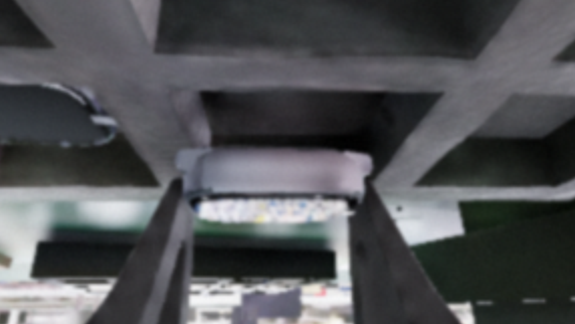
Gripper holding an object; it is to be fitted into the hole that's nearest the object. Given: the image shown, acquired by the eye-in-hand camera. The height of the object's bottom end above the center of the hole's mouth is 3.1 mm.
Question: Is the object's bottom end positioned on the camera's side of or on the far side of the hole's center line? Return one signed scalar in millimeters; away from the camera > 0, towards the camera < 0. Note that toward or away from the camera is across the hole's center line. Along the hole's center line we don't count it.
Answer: 0
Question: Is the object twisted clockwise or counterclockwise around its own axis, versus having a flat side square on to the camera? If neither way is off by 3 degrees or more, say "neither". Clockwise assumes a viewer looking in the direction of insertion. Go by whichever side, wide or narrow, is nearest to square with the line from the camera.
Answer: Clockwise
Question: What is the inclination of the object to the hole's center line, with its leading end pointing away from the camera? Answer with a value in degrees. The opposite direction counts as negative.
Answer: -5
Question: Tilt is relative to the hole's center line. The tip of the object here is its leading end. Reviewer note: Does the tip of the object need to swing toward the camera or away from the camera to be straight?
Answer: The tip needs to swing 5° away from the camera.
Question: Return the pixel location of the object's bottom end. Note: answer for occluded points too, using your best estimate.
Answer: [272, 162]
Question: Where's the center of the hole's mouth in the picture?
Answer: [296, 151]
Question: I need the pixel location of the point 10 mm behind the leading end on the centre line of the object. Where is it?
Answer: [272, 197]
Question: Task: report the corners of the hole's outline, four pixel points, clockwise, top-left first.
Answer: [162, 88], [446, 91], [370, 186], [208, 187]
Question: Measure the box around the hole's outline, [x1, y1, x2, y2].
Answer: [162, 88, 446, 187]
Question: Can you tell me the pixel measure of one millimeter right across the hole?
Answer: 3.5
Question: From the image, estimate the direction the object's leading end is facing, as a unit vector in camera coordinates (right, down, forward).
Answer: [-0.02, -0.96, 0.27]
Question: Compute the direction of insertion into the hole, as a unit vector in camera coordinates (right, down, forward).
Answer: [-0.03, -0.93, 0.35]
